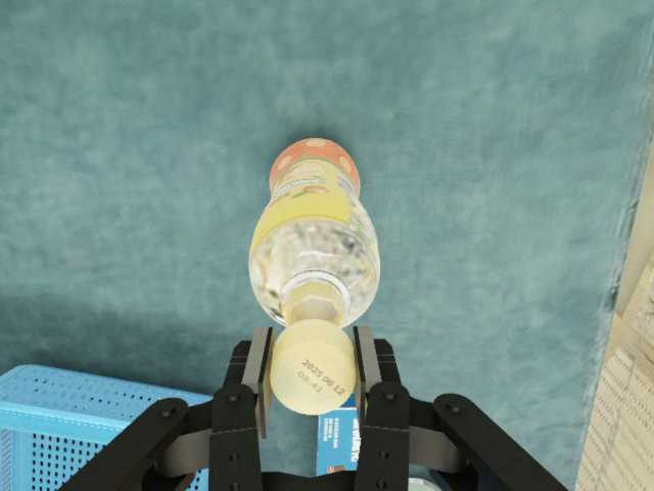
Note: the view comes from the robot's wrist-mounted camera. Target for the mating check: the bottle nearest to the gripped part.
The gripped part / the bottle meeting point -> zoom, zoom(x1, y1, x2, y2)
zoom(260, 250, 410, 400)
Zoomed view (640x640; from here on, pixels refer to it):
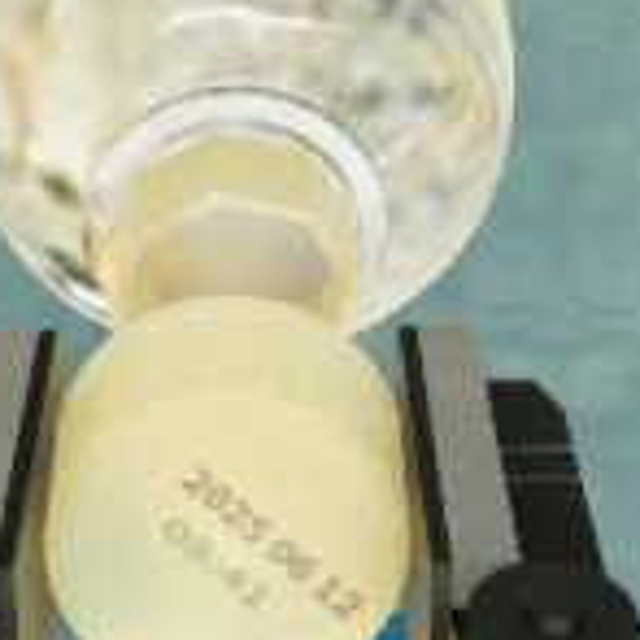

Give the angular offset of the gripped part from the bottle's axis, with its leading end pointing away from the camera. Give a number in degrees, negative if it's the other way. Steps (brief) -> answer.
If it were straight, the gripped part would be seen about 36° from end-on
It's seen about 31° from end-on
Its back end leans 36 - 31 = 5° nearer to the camera, so its leading end points further from the camera
Answer: 5

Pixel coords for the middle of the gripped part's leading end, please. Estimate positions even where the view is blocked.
[229, 449]

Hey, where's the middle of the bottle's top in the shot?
[234, 304]

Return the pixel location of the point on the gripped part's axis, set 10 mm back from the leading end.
[228, 512]

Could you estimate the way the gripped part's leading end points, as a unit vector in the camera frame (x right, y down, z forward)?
[-0.01, -0.33, 0.94]

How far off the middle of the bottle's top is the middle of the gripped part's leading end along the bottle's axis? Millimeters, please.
23.5 mm

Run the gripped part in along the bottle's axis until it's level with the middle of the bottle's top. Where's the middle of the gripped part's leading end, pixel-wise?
[229, 306]

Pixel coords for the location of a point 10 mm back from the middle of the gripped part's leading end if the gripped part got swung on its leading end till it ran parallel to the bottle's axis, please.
[229, 520]

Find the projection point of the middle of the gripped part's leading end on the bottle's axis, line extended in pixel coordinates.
[235, 447]
